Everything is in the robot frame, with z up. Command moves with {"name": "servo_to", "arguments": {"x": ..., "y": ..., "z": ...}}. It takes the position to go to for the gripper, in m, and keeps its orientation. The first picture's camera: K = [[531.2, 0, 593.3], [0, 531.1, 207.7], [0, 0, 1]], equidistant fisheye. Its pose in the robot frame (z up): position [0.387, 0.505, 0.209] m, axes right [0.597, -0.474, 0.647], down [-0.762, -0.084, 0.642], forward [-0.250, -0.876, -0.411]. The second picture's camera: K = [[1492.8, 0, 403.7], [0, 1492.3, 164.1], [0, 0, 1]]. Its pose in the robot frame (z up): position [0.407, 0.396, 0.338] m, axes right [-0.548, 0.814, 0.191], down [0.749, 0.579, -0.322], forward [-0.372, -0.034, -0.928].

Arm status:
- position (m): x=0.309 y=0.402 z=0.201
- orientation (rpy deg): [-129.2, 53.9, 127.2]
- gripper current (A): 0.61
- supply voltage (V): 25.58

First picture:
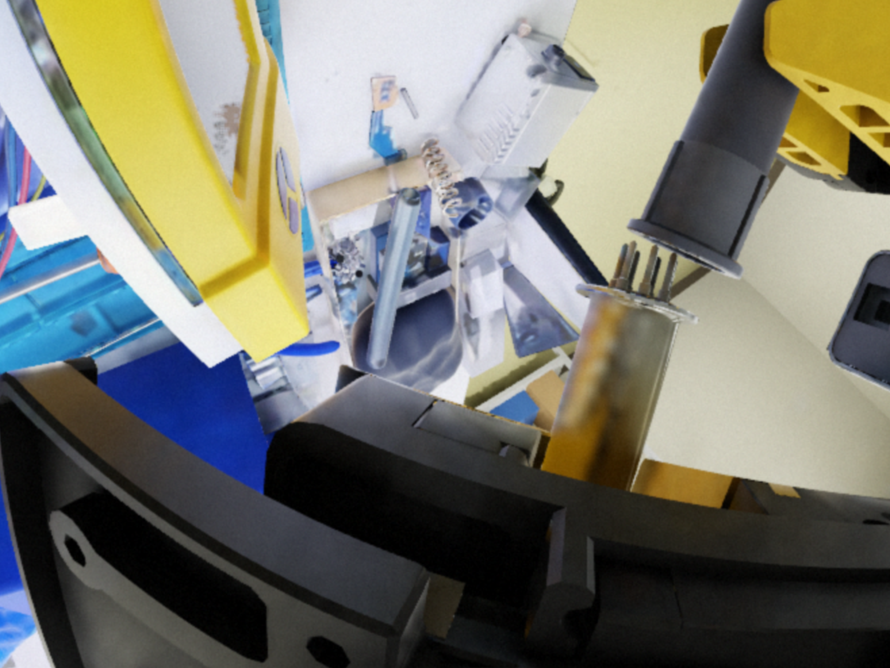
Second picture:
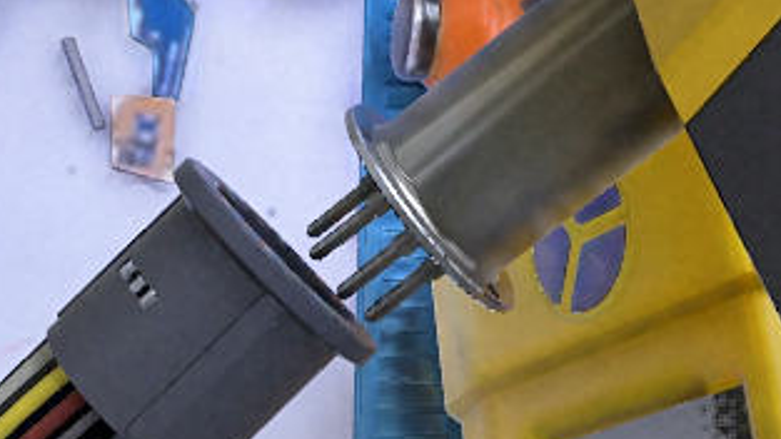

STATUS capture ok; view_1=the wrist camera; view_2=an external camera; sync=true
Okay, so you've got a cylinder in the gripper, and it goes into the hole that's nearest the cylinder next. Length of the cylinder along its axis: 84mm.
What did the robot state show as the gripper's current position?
x=0.309 y=0.402 z=0.201
